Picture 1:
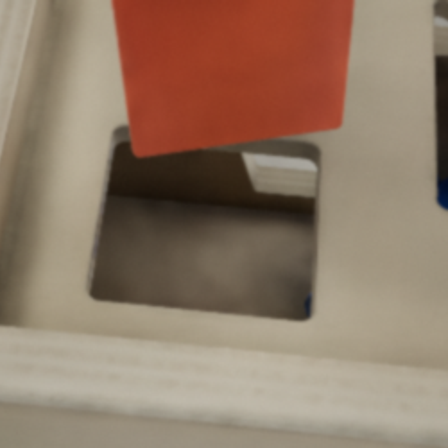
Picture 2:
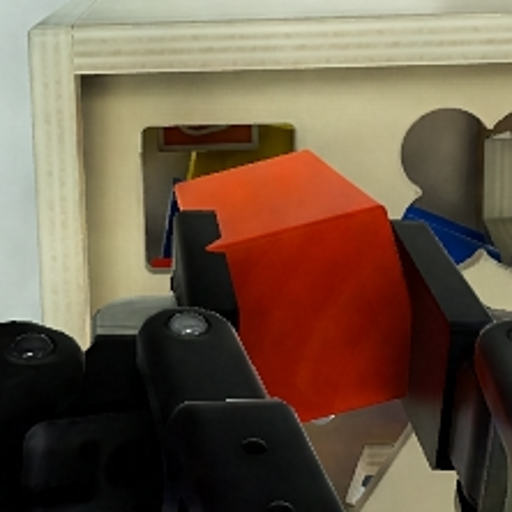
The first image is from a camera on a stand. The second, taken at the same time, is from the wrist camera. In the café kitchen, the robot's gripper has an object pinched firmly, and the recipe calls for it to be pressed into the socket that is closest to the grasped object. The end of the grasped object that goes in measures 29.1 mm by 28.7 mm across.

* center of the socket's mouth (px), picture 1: (208, 217)
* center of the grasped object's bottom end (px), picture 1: (223, 74)
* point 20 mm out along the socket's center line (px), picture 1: (216, 135)
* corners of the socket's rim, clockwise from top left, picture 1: (114, 124), (321, 144), (314, 322), (84, 299)
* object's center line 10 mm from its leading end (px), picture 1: (221, 18)
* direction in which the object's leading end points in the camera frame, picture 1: [0.06, 0.56, 0.83]
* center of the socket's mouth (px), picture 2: (219, 199)
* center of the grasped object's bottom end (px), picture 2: (259, 233)
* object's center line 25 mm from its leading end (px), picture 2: (277, 263)
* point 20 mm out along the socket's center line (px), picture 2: (222, 226)
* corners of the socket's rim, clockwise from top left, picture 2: (140, 126), (296, 123), (296, 272), (145, 274)
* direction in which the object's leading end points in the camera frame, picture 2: [0.00, -0.08, 1.00]
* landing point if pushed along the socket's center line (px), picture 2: (252, 199)
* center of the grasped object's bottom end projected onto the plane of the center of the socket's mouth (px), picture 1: (213, 181)

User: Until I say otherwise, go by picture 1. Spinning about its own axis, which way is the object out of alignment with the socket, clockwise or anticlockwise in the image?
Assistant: It's out anticlockwise.

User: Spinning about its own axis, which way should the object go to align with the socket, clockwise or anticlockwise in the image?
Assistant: It should go clockwise.

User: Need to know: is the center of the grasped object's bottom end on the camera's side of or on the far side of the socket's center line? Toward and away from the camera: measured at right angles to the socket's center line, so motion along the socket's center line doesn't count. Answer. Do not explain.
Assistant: far side

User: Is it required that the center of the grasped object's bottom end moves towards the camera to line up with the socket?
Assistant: yes

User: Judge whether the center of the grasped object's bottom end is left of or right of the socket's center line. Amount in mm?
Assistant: 0.2 mm right

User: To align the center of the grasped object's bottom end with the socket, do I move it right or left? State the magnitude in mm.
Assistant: 0.2 mm left

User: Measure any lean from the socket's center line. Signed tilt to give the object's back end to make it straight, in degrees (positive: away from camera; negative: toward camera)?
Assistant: -3.5°

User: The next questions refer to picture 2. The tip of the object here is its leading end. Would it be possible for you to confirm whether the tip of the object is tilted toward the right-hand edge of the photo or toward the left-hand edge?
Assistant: It is tilted toward the left-hand edge.

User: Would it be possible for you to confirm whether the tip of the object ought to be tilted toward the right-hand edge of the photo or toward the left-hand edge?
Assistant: It ought to be tilted toward the right-hand edge.
